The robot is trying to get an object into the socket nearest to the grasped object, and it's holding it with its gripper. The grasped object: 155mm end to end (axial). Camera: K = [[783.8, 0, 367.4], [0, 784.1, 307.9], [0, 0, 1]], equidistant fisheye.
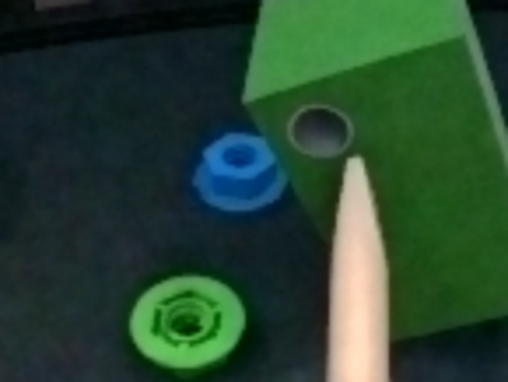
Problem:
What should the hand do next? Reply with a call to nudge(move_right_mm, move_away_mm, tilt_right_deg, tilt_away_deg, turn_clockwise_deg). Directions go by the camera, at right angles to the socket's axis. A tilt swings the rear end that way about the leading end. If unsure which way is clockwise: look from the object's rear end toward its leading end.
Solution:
nudge(-9.8, -7.3, 1, -5, 0)
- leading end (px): (361, 174)
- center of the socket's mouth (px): (320, 131)
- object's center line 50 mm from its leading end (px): (358, 358)
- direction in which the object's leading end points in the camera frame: [0.01, -0.83, 0.55]
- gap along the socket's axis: 7 mm
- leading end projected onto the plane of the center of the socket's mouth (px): (360, 156)
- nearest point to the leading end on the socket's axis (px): (319, 149)
